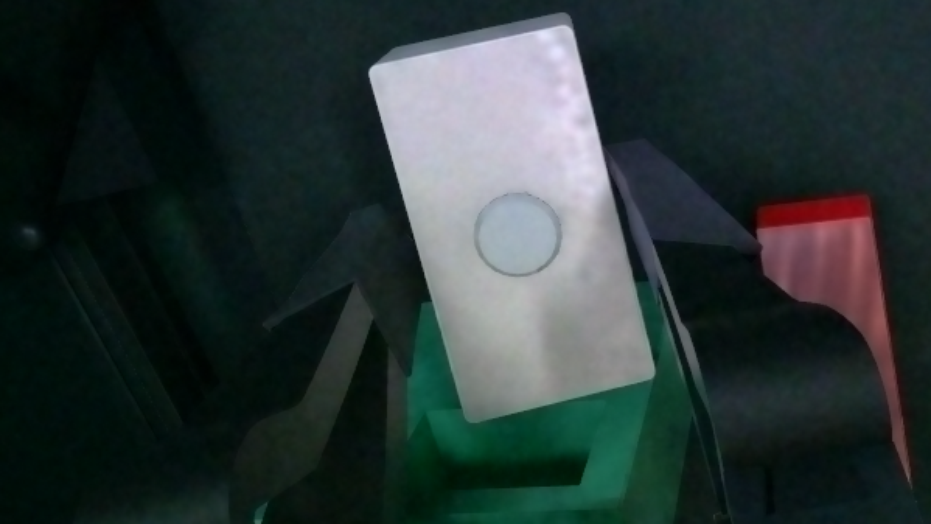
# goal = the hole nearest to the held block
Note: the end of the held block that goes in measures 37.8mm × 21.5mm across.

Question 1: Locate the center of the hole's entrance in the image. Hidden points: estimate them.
(495, 444)
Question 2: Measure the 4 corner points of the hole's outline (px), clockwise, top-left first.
(425, 411), (606, 399), (579, 485), (376, 493)
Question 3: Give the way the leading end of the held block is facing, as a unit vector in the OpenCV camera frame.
[0.20, 0.94, 0.27]
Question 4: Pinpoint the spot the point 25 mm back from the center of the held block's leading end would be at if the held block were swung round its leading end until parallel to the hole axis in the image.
(530, 270)
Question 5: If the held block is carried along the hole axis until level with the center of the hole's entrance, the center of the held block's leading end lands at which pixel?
(572, 423)
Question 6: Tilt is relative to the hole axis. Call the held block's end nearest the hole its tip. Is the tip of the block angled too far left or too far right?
Too far left
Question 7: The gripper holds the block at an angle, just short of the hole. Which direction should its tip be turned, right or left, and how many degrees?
Right, 2 degrees
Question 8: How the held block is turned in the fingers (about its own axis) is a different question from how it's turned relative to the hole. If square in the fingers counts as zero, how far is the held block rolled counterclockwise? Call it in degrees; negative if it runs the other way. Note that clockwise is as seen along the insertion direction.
2
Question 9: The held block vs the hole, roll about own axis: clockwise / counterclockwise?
Counterclockwise
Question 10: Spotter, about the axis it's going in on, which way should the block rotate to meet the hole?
Clockwise
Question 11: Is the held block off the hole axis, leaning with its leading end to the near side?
Yes
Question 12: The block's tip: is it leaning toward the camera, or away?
toward
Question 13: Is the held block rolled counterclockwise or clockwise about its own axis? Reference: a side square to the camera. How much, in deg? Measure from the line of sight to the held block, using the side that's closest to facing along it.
Clockwise, 6°
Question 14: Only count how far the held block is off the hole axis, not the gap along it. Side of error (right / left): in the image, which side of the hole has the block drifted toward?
Right
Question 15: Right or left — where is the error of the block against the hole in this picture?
Right
